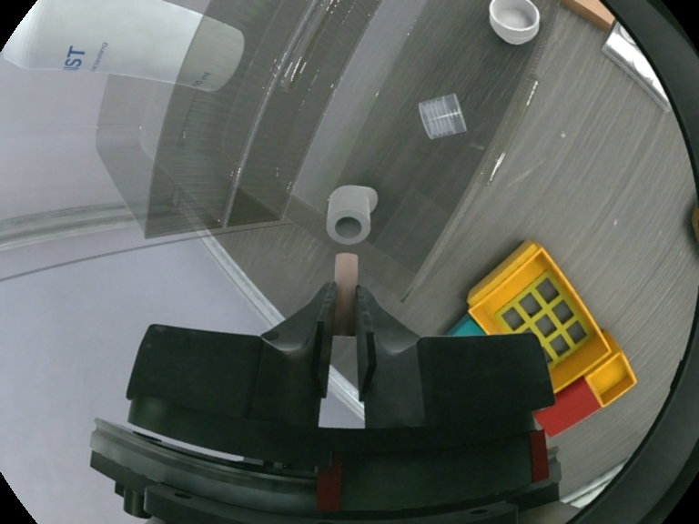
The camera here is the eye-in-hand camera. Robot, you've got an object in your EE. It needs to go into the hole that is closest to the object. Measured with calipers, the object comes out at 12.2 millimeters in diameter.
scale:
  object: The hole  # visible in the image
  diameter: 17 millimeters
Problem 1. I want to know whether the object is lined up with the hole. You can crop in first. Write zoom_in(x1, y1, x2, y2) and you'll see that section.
zoom_in(240, 190, 420, 370)
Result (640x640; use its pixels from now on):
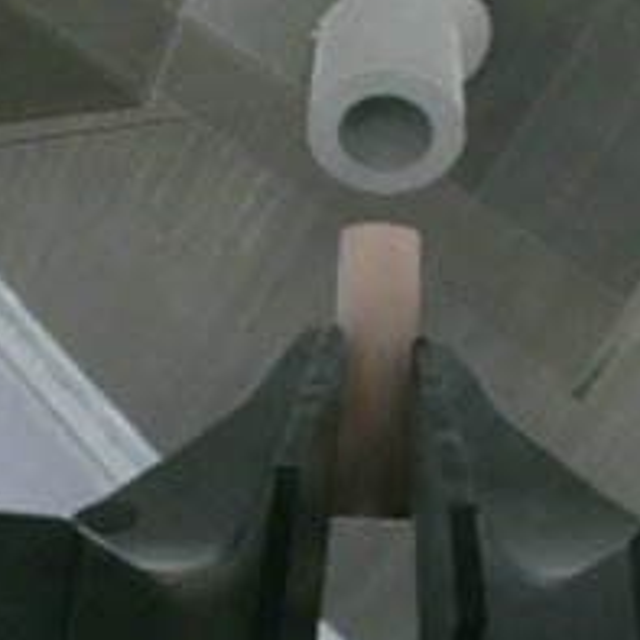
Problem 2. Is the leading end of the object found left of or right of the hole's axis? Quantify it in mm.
0.4 mm left
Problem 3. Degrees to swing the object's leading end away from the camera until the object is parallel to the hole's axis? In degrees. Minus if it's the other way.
+30
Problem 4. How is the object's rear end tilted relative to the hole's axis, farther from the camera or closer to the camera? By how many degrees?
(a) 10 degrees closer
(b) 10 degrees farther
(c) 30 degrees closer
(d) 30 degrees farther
d
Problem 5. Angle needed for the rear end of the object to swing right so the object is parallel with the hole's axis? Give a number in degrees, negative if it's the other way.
+1
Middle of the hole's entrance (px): x=385, y=133
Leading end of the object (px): x=380, y=235
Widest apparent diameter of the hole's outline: 96 px
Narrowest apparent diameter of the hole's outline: 76 px
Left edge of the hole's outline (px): x=337, y=132
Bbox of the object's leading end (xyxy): [341, 223, 419, 247]
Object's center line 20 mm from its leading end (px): x=375, y=361
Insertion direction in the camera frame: [0.01, -0.69, 0.72]
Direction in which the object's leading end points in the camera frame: [0.03, -0.96, 0.28]
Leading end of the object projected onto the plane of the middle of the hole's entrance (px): x=383, y=132
